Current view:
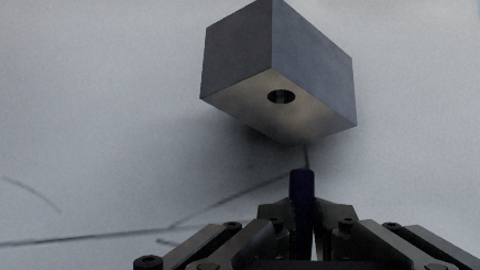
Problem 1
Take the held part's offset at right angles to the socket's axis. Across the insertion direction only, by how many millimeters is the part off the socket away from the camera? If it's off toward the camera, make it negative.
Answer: +5.9 mm
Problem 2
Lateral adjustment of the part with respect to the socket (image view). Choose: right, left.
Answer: Left
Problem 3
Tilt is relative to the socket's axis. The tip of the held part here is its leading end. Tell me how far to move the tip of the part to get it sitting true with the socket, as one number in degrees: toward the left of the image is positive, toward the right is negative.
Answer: 2°
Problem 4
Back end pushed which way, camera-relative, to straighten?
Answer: Toward the camera.
